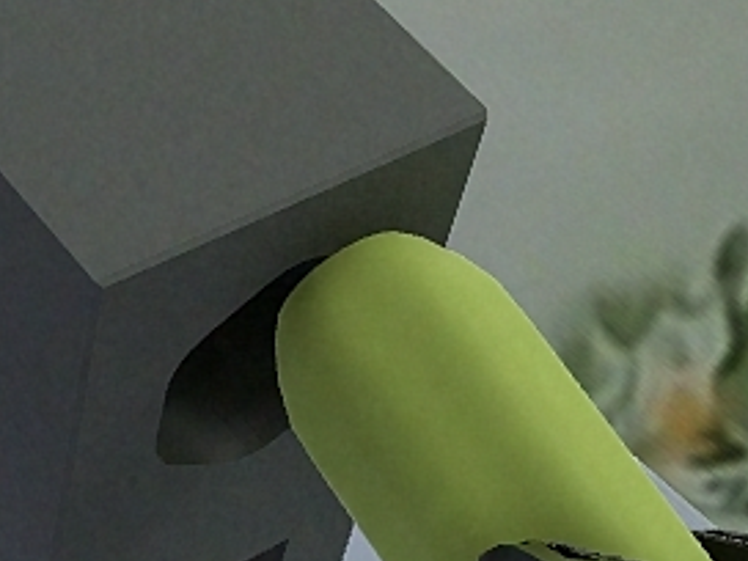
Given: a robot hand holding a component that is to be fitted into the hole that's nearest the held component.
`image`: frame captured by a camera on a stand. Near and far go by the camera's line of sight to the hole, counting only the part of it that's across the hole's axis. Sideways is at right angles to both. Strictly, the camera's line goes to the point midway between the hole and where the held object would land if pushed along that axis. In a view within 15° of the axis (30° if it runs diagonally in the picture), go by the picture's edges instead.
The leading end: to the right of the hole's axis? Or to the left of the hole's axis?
right

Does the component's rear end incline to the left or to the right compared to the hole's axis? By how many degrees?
left, 7°

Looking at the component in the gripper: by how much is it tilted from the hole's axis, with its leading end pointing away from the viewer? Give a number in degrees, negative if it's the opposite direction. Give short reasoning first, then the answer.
If it were straight, the component would be seen about 63° from end-on
It's seen about 67° from end-on
Its rear end leans 67 - 63 = 4° away from the viewer, so its leading end points toward the viewer
Answer: -4

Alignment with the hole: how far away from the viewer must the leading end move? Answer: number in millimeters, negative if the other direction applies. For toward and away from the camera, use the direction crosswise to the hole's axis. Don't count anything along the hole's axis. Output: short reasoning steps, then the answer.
Leading end at [343, 283], hole at [274, 363]
Gap along the axis ≈ 1.0 mm
Pushed straight in, it lands at [335, 275]
Its miss has a component of 23.9 px toward the viewer
Scale that way ≈ 5.28 px/mm
Offset = 23.9 / 5.28 = 4.5 mm
Answer: 4.5

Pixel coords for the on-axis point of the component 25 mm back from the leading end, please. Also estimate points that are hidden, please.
[512, 517]

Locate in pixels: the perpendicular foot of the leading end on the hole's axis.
[281, 371]
